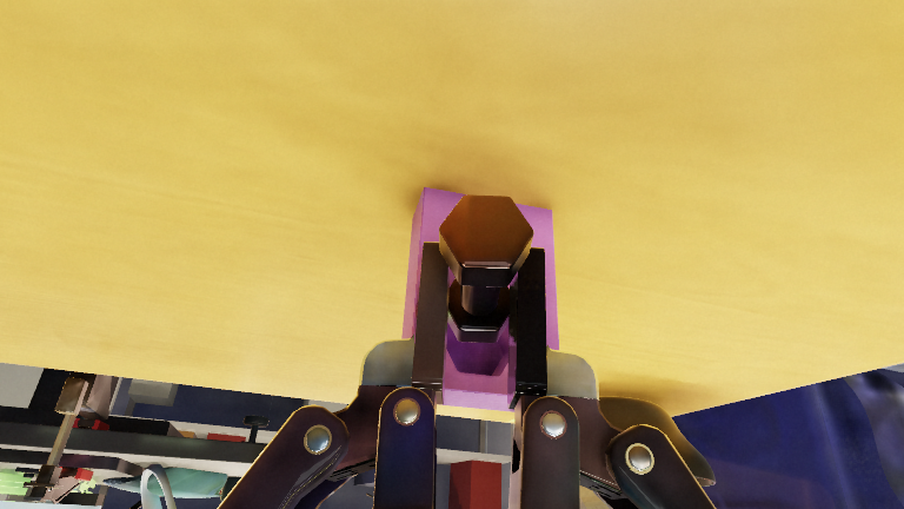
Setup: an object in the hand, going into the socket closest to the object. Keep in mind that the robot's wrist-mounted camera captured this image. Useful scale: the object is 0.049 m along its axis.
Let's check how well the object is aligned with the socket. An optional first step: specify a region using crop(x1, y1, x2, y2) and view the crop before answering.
crop(330, 190, 600, 460)
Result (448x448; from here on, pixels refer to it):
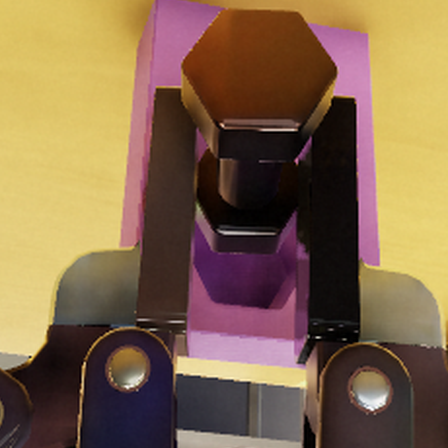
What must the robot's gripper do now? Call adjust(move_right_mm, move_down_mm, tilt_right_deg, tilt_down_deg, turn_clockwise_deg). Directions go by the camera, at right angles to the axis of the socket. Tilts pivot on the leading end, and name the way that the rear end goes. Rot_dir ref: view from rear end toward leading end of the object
adjust(4.8, 2.4, 14, 3, 0)
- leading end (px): (245, 207)
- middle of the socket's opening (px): (248, 244)
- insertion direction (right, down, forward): [-0.25, 0.43, 0.87]
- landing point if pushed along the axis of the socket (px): (224, 230)
